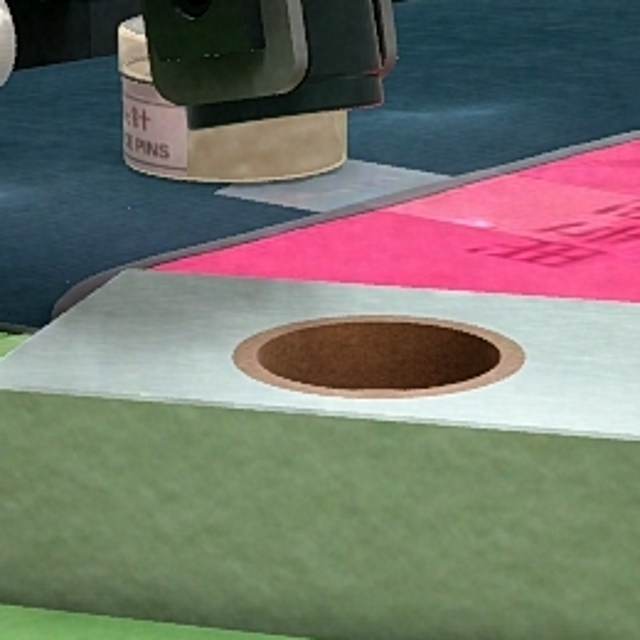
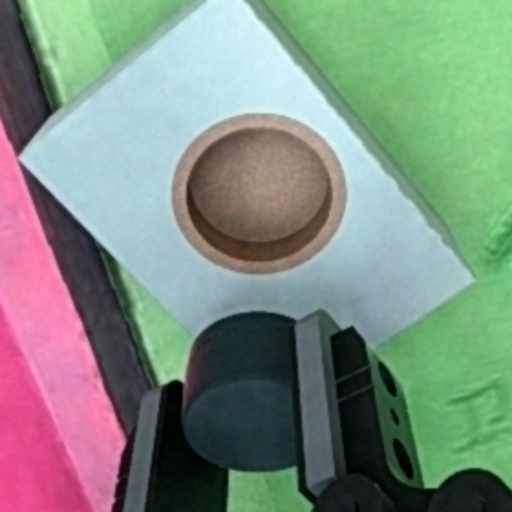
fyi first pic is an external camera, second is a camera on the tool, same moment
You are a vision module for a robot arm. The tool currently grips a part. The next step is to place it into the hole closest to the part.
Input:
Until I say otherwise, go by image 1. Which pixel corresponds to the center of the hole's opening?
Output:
[378, 354]

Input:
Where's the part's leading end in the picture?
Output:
[286, 120]

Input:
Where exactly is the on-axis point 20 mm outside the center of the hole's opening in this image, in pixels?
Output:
[379, 218]

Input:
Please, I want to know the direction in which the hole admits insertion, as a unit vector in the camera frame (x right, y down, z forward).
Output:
[0.00, 0.96, 0.28]

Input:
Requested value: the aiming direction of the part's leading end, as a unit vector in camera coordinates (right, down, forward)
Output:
[0.12, 0.99, 0.08]

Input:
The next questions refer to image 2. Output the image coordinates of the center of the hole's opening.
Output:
[259, 196]

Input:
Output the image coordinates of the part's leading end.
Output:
[258, 358]

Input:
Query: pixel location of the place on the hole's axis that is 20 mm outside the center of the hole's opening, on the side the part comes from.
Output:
[259, 234]

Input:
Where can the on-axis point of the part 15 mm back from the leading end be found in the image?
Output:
[257, 420]

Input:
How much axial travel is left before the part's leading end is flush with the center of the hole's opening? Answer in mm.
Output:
30.3 mm

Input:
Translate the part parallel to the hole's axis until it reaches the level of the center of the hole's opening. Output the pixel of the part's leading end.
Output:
[257, 283]

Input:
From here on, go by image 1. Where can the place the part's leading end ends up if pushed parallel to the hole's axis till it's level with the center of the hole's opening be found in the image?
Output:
[288, 318]

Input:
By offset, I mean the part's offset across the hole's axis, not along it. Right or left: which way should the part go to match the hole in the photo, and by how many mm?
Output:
Right, 13.3 mm

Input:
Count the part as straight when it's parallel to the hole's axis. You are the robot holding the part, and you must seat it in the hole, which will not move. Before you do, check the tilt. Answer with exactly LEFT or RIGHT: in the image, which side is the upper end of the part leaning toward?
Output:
LEFT

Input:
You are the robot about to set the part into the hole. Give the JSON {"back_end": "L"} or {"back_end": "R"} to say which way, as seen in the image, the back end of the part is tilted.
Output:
{"back_end": "L"}

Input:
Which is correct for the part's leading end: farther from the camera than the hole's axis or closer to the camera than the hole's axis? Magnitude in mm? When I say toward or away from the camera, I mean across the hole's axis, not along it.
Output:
Farther, 19.5 mm

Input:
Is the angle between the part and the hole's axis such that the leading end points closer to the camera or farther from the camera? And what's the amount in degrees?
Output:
Closer, 12°

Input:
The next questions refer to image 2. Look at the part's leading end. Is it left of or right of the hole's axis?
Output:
Left

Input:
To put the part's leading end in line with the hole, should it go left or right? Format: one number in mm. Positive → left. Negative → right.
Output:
-0.7

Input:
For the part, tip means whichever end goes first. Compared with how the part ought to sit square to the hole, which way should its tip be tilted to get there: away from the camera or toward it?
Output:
Away from the camera
